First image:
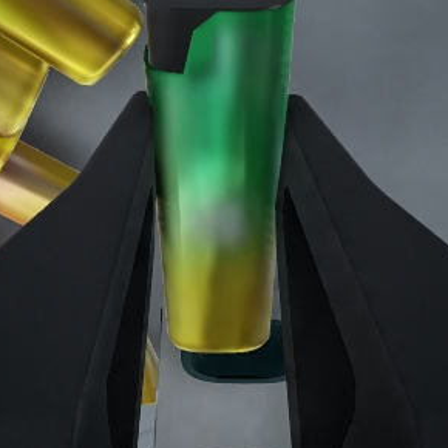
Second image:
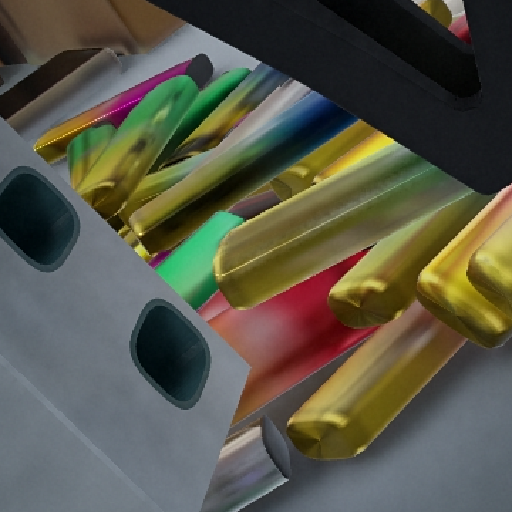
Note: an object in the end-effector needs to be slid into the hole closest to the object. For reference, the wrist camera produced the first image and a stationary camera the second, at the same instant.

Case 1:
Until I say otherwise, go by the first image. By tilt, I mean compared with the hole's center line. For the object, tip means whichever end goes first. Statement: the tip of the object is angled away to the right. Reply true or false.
true

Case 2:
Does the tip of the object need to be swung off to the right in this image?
No.

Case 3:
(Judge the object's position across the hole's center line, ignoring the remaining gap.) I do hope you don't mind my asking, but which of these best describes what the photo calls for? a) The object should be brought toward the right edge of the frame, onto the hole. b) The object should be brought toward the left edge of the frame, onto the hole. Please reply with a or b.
a

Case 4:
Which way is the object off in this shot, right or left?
It's off to the left.

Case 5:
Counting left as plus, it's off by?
5.5 mm

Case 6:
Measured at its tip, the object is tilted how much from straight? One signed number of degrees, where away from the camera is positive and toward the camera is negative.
-12°

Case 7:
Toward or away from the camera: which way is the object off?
Toward the camera

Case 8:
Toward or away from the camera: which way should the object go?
Away from the camera
